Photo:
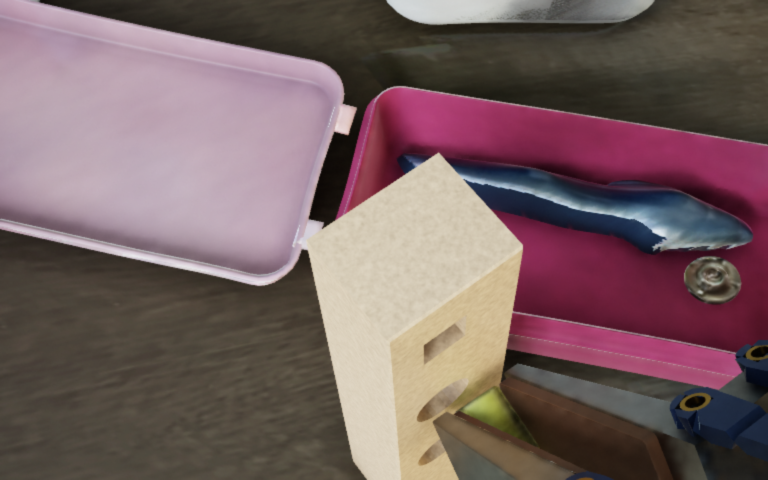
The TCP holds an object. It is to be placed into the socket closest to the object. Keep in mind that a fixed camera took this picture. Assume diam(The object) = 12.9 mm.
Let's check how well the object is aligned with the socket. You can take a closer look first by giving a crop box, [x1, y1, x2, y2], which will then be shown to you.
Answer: [380, 290, 570, 480]
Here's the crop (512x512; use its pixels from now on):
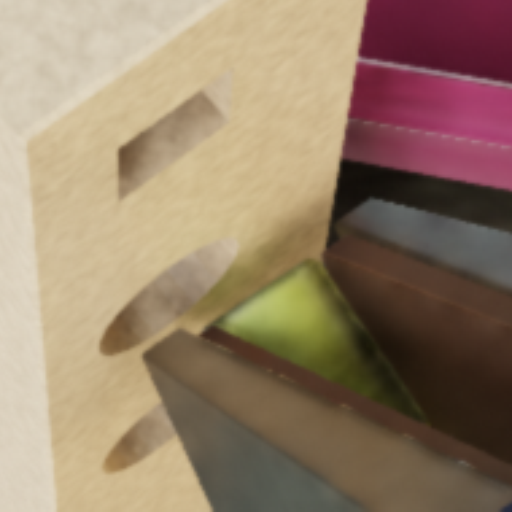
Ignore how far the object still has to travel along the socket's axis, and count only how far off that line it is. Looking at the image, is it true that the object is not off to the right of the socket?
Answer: No
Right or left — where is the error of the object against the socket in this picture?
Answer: Right
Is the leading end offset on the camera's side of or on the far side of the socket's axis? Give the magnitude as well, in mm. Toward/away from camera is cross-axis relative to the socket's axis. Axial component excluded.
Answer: Far side, 8.9 mm
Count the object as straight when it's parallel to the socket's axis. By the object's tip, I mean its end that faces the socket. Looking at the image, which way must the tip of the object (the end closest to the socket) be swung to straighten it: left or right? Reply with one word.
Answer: left
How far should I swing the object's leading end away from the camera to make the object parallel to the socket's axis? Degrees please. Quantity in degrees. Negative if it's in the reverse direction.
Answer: 15
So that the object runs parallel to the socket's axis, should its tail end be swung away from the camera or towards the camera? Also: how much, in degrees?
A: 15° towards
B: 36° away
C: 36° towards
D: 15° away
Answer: A
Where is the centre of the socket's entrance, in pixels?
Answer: (169, 296)
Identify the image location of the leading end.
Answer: (254, 291)
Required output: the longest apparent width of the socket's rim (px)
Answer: 177 px
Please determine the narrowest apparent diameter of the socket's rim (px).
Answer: 46 px
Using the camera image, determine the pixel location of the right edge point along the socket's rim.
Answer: (238, 239)
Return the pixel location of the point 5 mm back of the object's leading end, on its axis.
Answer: (286, 339)
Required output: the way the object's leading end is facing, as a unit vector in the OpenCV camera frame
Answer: [-0.55, -0.82, 0.15]
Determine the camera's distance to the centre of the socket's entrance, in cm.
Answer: 26.0 cm
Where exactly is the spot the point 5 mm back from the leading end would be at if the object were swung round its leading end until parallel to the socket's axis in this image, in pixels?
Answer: (290, 334)
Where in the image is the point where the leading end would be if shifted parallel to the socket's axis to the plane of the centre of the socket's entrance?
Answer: (238, 272)
